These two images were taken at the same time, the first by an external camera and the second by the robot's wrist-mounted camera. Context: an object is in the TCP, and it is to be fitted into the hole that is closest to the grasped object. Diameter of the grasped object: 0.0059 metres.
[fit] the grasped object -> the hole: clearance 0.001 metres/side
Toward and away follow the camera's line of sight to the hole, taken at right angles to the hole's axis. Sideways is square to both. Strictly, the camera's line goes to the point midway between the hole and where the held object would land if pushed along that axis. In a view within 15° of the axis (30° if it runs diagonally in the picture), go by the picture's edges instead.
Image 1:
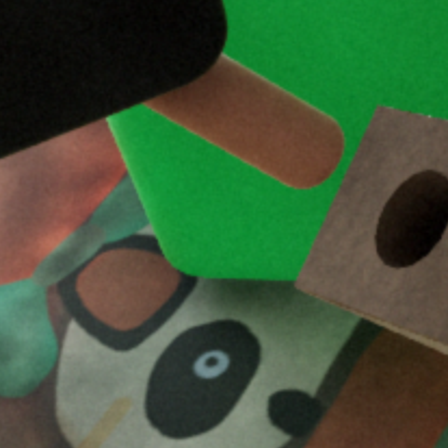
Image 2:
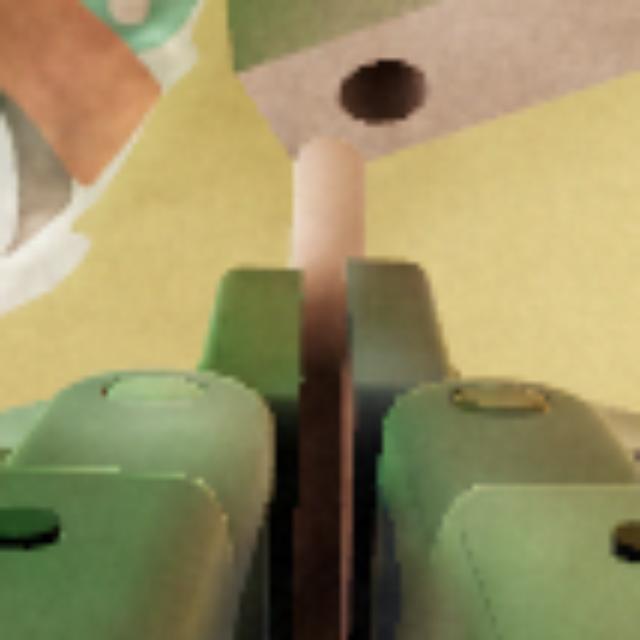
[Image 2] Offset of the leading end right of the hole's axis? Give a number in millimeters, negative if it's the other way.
-5
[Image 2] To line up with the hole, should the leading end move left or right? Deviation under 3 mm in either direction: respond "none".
right
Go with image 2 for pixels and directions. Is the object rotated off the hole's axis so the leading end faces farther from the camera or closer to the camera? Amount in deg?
farther, 2°
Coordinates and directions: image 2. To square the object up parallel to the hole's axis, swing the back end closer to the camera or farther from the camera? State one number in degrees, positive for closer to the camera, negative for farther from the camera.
-2
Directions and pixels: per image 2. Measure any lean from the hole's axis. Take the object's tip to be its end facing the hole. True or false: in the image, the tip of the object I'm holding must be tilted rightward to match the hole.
False
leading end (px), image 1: (328, 162)
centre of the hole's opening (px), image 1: (413, 219)
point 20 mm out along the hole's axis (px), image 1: (214, 124)
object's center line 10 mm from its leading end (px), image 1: (227, 104)
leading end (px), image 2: (331, 151)
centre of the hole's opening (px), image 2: (383, 92)
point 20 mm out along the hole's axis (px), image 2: (414, 277)
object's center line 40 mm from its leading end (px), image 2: (317, 574)
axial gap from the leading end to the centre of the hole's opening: 6 mm
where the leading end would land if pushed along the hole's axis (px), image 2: (324, 99)
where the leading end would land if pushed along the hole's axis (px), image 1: (384, 189)
